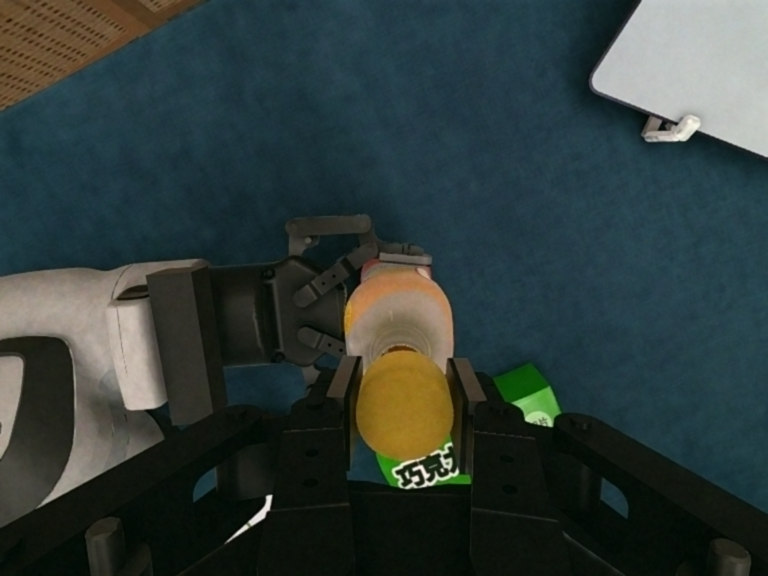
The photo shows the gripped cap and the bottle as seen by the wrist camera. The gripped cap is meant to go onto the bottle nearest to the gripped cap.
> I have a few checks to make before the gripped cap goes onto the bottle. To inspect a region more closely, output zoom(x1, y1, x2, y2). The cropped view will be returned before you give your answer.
zoom(290, 220, 530, 460)
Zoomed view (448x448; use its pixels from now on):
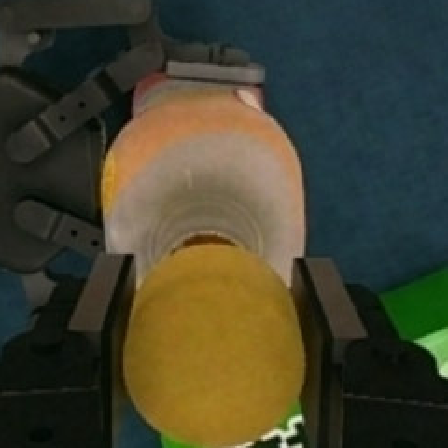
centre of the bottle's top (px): (206, 279)
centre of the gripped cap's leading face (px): (213, 322)
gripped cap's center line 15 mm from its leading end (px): (213, 358)
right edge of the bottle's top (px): (260, 276)
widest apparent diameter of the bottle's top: 106 px
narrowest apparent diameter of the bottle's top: 100 px
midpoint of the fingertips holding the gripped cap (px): (213, 318)
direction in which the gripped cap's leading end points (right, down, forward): [0.04, -0.18, 0.98]
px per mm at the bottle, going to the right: 4.1
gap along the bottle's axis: 45.6 mm
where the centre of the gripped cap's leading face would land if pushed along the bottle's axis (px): (207, 239)
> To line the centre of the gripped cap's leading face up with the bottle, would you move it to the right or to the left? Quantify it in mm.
left, 0.7 mm
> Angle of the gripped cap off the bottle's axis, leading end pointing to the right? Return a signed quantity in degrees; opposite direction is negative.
+1
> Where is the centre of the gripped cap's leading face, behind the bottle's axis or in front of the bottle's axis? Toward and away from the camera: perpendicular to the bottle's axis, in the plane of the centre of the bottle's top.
in front
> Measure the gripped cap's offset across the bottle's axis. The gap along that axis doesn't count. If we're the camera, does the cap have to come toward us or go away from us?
away from us
